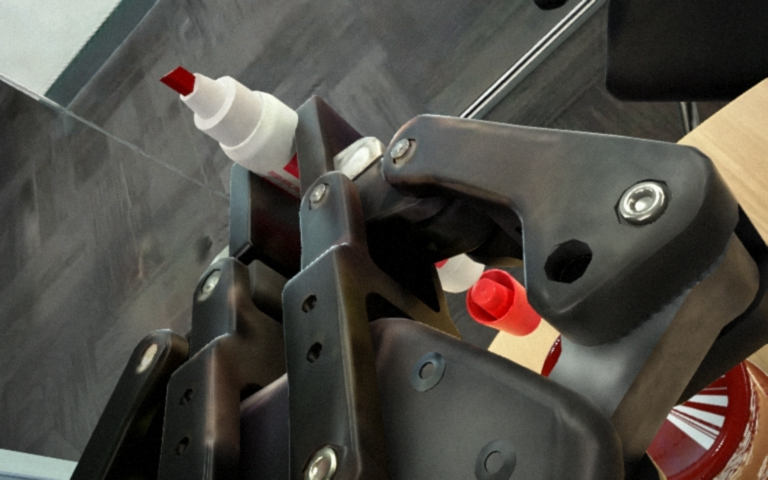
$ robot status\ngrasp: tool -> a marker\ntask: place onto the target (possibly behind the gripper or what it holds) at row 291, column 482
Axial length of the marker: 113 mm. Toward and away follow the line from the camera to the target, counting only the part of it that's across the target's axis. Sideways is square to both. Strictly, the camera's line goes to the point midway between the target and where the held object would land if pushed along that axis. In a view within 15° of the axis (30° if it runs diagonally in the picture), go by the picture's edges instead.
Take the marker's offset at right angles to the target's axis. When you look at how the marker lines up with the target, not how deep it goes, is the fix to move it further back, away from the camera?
No

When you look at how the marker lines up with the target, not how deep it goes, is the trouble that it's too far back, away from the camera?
Yes

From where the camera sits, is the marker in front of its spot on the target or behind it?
behind

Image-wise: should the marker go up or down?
Down

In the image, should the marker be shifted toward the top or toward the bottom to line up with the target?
Toward the bottom

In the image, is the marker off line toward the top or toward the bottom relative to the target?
Toward the top
